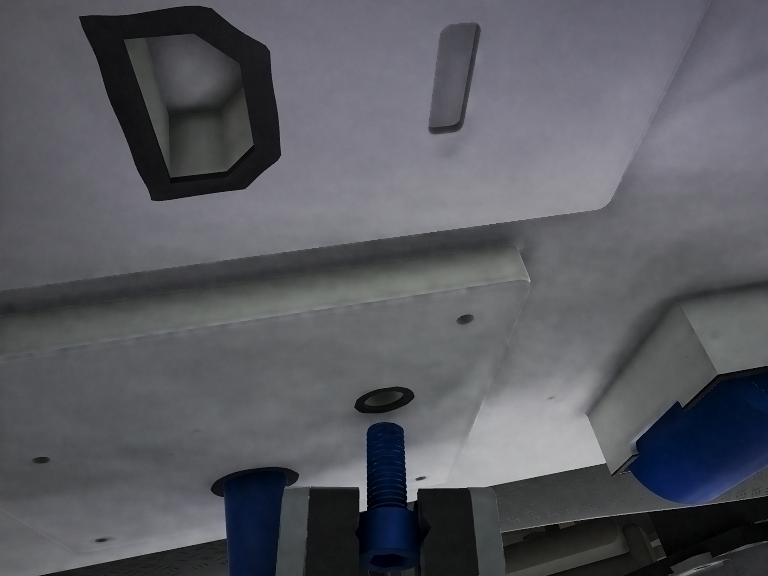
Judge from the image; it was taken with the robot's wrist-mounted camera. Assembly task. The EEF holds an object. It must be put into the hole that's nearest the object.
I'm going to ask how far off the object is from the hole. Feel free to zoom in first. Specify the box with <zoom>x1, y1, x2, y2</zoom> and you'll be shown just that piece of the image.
<zoom>270, 326, 520, 576</zoom>
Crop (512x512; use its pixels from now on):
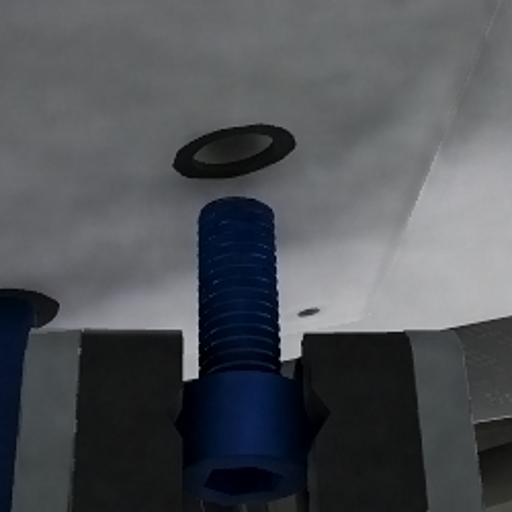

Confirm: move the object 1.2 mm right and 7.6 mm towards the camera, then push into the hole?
Not yet. Swing the object's tail end 9° right and 10° away from the camera, pivoting on its leading end. Then make that move, and push it straight in.

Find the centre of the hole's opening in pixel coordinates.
(234, 153)

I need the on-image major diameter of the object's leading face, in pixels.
77 px

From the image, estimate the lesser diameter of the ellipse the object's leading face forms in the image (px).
40 px

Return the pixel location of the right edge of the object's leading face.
(274, 211)

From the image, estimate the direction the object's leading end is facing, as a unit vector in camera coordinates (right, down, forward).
[-0.02, -0.73, 0.68]

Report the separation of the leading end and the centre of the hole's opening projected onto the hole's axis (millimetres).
3.6 mm

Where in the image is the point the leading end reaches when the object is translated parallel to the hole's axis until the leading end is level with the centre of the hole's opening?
(229, 183)

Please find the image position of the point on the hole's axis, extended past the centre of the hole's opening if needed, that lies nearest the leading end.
(241, 185)
